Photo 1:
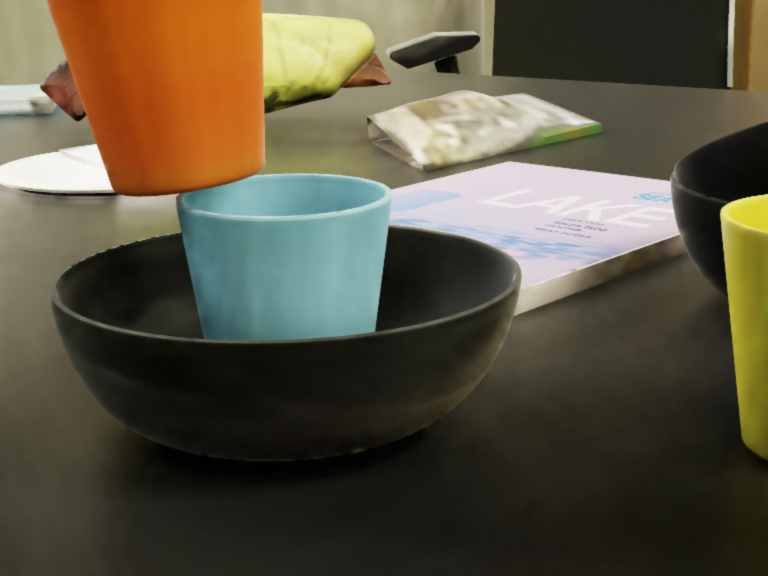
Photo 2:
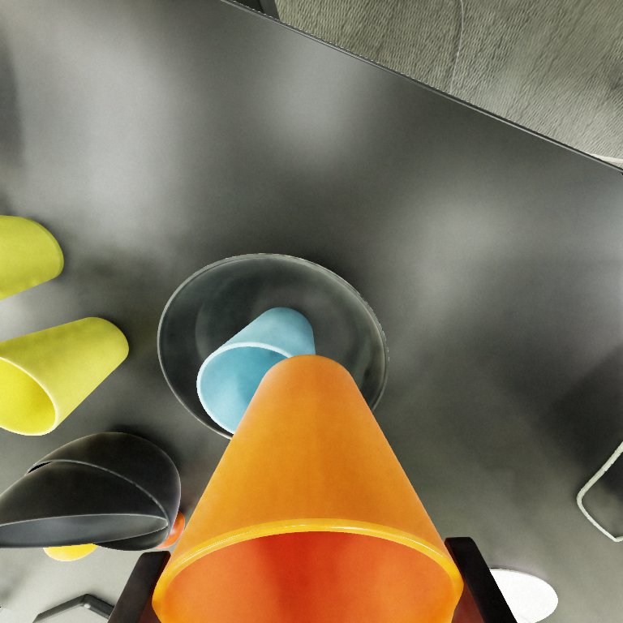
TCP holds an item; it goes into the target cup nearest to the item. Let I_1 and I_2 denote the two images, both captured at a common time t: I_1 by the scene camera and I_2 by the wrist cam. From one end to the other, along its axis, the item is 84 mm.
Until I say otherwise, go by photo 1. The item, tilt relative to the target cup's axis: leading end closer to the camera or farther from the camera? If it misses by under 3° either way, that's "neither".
neither
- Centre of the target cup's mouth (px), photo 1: [284, 193]
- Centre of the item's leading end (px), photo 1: [189, 179]
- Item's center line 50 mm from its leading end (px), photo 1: [164, 39]
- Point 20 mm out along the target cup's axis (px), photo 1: [282, 138]
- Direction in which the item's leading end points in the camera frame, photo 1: [0.14, 0.96, 0.26]
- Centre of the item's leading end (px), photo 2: [307, 394]
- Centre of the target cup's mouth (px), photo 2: [257, 398]
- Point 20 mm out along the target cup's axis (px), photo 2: [247, 424]
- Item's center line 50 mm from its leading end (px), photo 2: [308, 483]
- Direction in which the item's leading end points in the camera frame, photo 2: [-0.02, -0.37, 0.93]
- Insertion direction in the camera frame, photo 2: [0.09, -0.39, 0.92]
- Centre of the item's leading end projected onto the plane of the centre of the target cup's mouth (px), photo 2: [308, 387]
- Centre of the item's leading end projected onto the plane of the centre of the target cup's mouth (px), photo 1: [190, 196]
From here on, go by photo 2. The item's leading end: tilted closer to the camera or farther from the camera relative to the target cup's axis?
Farther
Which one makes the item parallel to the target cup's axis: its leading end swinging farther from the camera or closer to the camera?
Closer
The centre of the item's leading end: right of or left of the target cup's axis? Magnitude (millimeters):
Right, 27.9 mm
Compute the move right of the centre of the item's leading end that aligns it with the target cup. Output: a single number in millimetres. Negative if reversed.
-27.9
